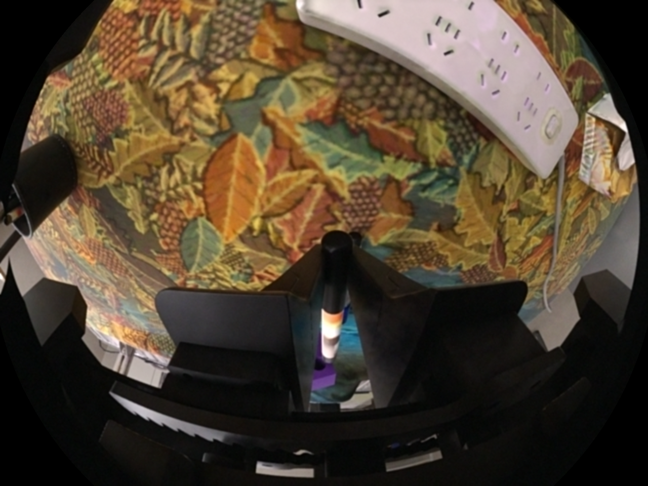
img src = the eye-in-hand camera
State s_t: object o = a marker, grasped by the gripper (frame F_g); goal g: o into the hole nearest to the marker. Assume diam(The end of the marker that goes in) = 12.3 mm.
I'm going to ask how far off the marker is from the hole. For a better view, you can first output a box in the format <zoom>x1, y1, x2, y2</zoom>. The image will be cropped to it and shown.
<zoom>270, 320, 370, 420</zoom>
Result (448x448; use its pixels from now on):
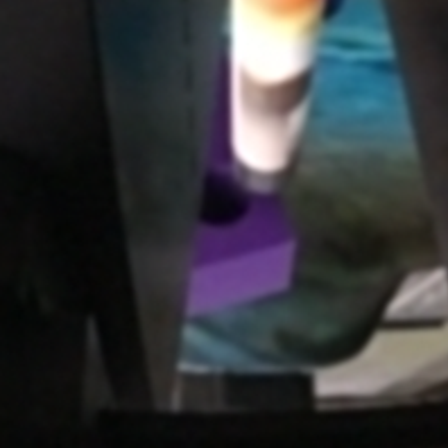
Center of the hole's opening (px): (218, 194)
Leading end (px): (265, 167)
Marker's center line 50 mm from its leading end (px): (273, 56)
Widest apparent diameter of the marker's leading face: 61 px
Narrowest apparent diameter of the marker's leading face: 54 px
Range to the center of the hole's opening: 20.5 cm
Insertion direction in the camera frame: [0.00, 0.76, 0.65]
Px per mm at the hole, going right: 5.2
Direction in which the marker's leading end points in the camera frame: [-0.01, 0.75, 0.66]
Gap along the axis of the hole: 0.0019 m
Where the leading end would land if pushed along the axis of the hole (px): (265, 171)
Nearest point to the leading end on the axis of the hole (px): (218, 191)

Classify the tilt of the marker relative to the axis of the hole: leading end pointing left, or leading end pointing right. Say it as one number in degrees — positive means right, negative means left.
0

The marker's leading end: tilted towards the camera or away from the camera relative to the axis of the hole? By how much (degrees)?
Away, 1°

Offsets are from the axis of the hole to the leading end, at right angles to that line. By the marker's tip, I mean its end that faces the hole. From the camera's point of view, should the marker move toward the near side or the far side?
Toward the near side.

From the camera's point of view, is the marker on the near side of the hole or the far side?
The far side.
